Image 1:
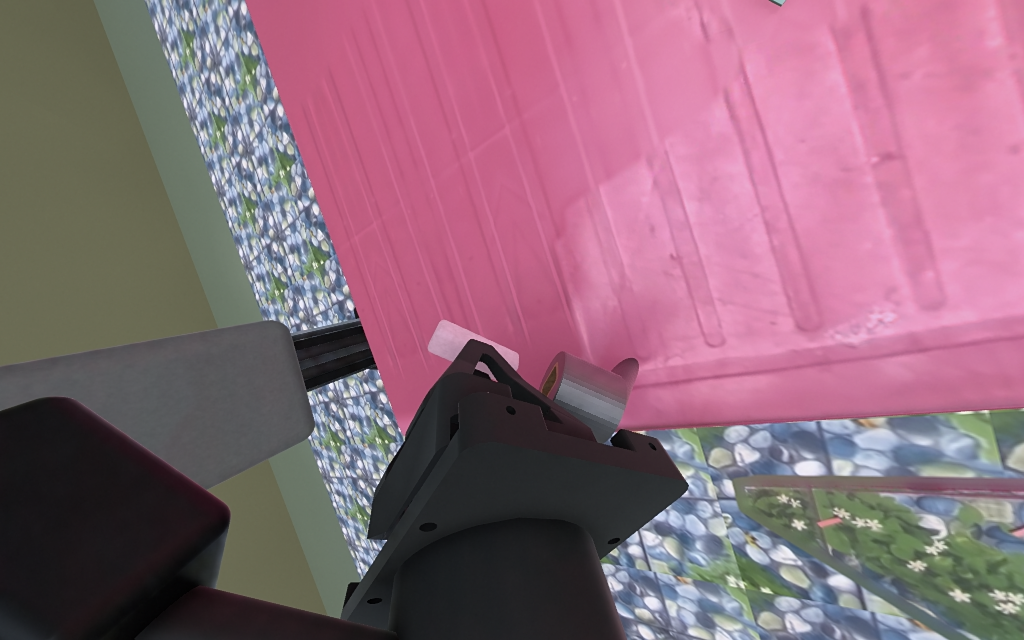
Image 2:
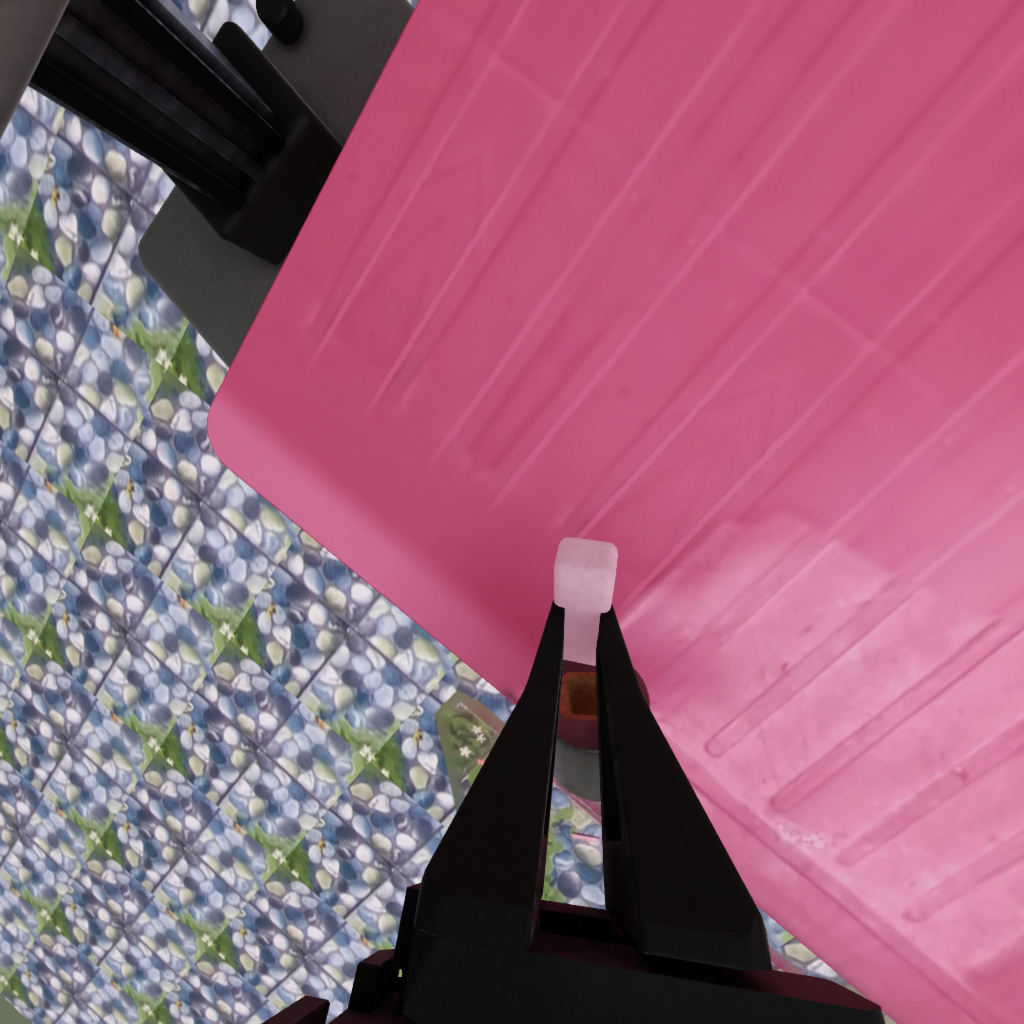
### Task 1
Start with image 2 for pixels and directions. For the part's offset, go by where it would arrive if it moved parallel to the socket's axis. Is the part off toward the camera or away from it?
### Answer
away
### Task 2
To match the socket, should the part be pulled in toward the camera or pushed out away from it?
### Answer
Pulled in
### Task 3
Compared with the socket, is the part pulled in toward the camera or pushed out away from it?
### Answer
Pushed out
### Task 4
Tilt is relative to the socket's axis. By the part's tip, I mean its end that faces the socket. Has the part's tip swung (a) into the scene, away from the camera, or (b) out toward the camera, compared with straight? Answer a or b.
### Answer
a
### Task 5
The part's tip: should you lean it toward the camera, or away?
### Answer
toward
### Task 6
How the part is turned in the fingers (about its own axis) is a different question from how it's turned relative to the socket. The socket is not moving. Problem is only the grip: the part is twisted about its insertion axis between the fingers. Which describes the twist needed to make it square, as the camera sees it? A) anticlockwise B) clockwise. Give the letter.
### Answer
A
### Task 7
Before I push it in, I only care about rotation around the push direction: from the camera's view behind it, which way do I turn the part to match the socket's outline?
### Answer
Counterclockwise
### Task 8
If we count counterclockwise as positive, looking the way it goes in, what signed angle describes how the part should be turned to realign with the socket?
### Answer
7°
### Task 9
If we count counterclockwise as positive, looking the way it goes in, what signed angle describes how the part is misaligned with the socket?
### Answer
-7°
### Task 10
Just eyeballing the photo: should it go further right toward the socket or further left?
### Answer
It should go further right.
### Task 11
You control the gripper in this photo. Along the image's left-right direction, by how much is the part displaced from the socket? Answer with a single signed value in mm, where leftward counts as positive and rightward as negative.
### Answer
+3 mm
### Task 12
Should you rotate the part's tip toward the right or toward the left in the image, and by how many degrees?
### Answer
Toward the right, 5°
